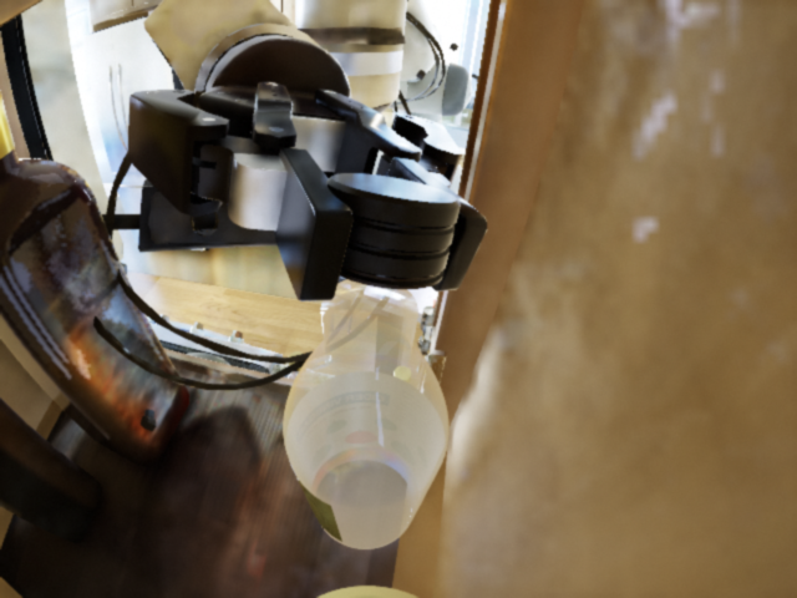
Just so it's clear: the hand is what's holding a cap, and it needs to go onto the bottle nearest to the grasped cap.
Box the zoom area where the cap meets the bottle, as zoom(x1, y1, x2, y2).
zoom(250, 150, 540, 440)
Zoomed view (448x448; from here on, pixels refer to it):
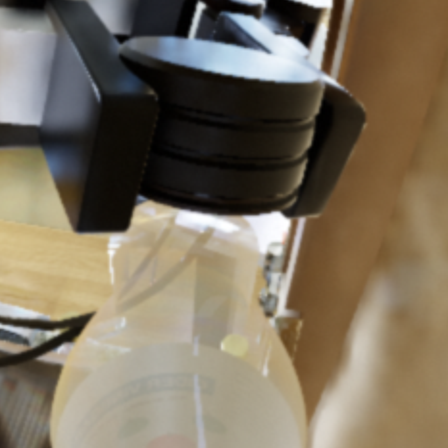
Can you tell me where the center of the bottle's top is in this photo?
(184, 244)
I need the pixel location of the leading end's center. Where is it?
(201, 174)
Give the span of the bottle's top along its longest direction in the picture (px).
152 px
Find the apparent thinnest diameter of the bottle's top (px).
109 px
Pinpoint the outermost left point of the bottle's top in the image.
(108, 240)
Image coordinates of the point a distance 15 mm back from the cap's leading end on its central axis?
(219, 77)
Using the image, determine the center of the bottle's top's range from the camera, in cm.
9.7 cm
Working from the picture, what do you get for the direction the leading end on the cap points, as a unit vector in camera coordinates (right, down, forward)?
[-0.18, 0.89, 0.43]
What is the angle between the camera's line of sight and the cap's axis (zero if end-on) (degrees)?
70°
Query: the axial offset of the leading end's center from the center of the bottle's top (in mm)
14.3 mm
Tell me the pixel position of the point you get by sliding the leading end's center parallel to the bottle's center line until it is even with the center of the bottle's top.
(197, 240)
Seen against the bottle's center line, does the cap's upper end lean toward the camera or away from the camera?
away
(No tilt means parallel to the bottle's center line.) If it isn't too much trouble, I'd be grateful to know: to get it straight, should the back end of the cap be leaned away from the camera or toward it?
Toward
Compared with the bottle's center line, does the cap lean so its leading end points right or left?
left
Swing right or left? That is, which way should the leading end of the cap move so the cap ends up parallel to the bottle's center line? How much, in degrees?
right, 6°
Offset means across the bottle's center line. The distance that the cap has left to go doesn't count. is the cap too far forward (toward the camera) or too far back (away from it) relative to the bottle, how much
too far back, 1.0 mm
